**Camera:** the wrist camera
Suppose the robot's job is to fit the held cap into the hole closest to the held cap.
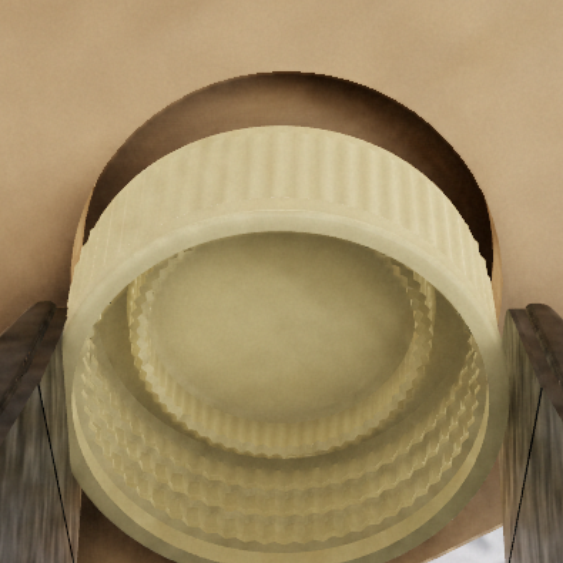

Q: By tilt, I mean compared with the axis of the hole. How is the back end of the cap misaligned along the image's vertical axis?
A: Tilted down

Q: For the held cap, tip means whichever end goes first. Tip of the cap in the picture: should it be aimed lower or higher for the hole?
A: lower
